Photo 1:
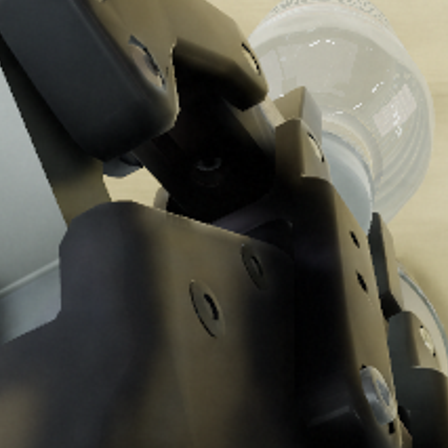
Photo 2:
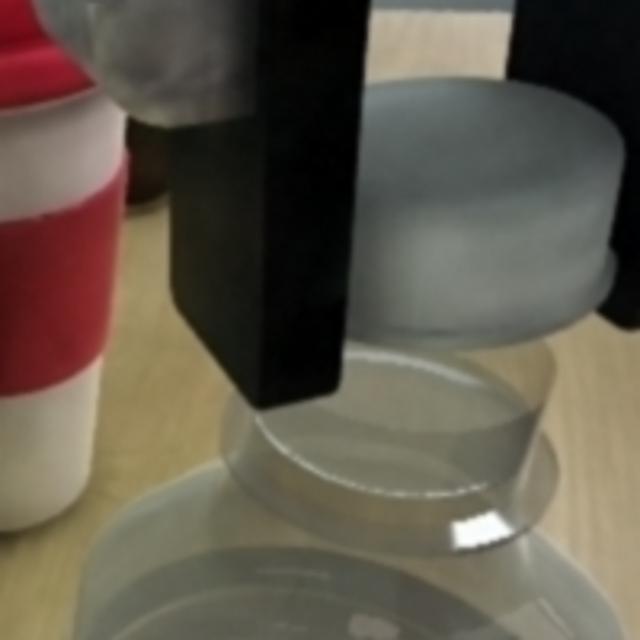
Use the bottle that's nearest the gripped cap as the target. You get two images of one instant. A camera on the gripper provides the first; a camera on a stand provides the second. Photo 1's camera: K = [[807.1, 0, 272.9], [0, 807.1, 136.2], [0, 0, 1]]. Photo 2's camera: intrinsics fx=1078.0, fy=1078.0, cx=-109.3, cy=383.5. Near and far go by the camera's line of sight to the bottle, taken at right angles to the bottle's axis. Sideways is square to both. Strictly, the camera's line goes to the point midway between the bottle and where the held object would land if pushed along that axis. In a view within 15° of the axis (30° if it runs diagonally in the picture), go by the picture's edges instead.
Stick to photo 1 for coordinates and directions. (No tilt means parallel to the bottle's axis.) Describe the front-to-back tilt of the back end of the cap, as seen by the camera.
Leaning away from the camera
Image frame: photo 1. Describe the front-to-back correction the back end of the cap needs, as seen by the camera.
Leaning toward the camera
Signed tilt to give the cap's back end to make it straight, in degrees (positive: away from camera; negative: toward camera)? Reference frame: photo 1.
-4°
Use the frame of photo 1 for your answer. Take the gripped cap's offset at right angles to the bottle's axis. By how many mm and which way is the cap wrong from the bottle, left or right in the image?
2.2 mm left
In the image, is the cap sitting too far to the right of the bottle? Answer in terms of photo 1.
No
